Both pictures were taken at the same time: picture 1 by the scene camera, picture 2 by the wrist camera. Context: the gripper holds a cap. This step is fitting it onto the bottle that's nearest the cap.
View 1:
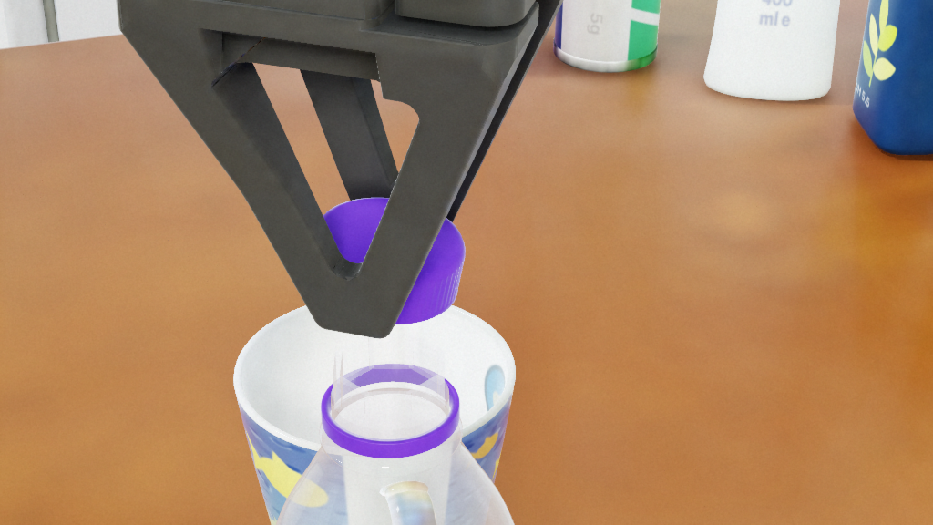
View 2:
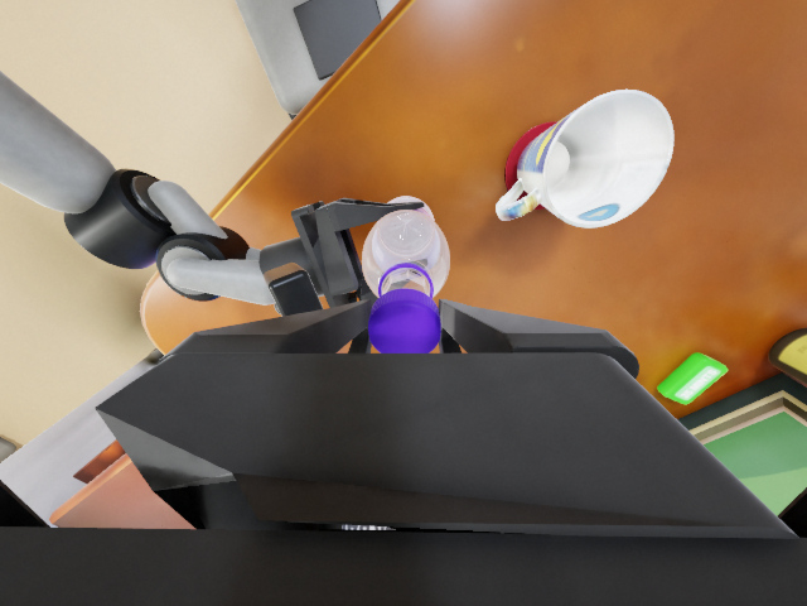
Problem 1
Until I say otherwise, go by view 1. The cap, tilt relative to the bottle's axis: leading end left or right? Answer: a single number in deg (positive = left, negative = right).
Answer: 7.5
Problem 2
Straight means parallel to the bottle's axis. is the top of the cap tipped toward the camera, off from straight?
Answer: yes
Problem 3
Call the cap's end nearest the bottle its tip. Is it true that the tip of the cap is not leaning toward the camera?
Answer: Yes
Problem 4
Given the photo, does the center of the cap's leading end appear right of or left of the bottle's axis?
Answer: left
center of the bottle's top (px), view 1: (389, 363)
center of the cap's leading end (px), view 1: (384, 281)
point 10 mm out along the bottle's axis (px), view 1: (388, 322)
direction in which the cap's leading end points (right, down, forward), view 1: [-0.14, 0.83, 0.54]
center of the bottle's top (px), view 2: (405, 299)
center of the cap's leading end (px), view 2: (404, 317)
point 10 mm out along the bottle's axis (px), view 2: (405, 308)
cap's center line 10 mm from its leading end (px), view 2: (404, 332)
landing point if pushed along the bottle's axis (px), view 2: (405, 298)
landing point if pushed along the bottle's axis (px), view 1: (386, 363)
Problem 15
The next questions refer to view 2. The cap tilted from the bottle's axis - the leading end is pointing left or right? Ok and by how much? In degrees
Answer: right, 0.2 degrees
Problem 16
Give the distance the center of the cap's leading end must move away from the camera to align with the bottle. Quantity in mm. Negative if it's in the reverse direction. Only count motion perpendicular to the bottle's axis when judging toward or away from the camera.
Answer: 1
